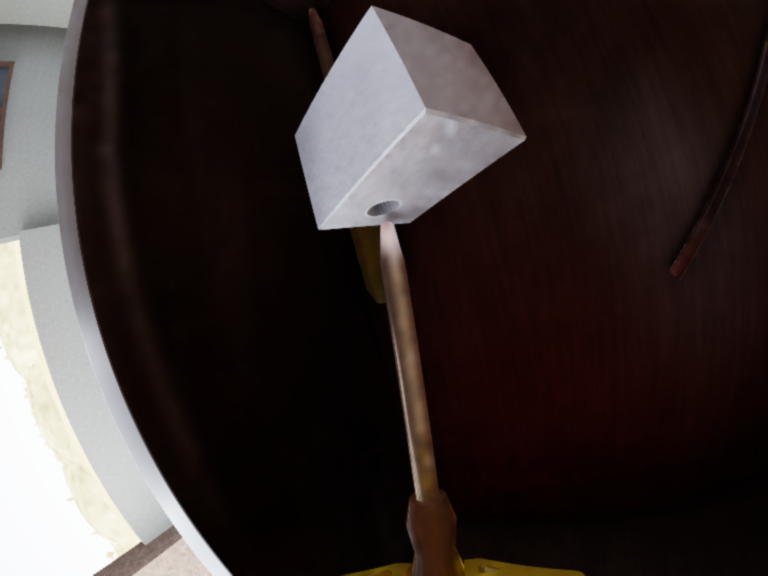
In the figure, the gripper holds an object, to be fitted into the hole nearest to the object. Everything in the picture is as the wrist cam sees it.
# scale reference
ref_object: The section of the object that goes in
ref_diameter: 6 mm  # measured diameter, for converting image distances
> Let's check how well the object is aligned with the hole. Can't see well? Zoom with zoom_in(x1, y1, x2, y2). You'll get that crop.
zoom_in(320, 180, 480, 340)
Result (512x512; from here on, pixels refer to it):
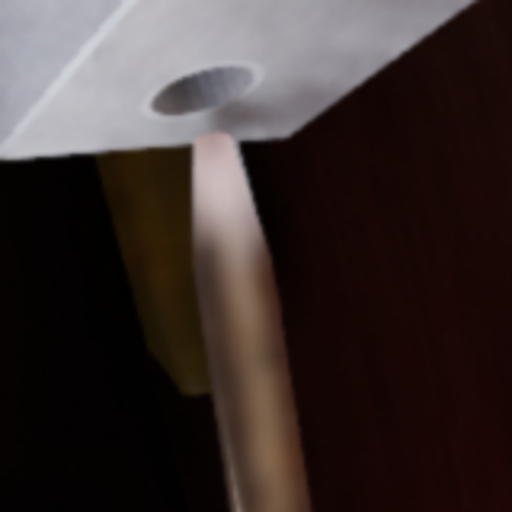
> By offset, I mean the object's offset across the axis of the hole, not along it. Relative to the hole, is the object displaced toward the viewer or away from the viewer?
Away from the viewer
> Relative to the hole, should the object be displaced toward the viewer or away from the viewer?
Toward the viewer
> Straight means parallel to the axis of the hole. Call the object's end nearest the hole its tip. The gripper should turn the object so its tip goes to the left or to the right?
So the tip goes to the left.
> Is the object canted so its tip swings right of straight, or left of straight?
Right
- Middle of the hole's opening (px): (202, 91)
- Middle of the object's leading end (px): (212, 139)
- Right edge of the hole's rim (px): (254, 74)
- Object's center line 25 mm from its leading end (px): (261, 452)
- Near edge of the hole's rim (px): (196, 72)
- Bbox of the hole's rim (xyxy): [151, 65, 254, 115]
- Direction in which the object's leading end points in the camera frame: [-0.15, -0.98, 0.15]
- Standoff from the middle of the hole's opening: 2 mm
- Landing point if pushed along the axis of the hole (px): (205, 120)
